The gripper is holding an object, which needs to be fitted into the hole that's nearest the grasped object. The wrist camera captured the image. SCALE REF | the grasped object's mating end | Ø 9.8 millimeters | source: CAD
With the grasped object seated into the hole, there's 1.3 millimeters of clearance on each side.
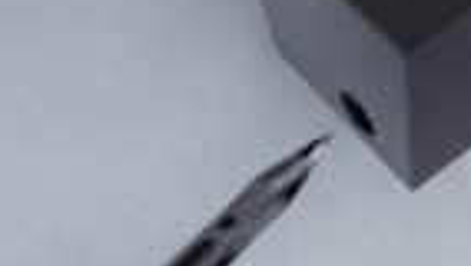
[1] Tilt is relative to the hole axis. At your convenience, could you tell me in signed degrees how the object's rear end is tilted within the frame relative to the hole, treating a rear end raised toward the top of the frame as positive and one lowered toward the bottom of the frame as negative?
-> -8.9°
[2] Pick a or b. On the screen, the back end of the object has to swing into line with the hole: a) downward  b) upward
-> b
